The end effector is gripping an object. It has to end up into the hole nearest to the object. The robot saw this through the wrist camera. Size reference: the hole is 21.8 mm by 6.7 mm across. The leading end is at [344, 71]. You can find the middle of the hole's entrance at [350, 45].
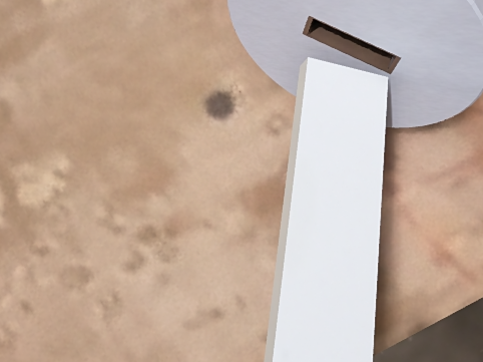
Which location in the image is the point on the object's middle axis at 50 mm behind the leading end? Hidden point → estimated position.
[325, 287]
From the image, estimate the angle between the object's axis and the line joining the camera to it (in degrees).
66 degrees
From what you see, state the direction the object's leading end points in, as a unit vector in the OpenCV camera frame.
[0.11, -0.92, 0.37]
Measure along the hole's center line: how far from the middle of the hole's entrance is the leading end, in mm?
5 mm
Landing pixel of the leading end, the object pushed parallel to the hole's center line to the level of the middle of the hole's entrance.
[350, 58]
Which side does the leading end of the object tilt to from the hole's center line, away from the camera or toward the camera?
toward
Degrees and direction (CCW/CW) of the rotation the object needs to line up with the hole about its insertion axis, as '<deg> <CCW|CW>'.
10 CCW
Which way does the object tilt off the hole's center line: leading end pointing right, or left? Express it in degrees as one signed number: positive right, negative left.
-17
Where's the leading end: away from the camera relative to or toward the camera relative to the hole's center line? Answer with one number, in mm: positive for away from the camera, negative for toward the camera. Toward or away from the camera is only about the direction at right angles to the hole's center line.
5
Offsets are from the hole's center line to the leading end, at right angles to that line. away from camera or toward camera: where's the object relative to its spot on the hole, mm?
away from camera, 5 mm
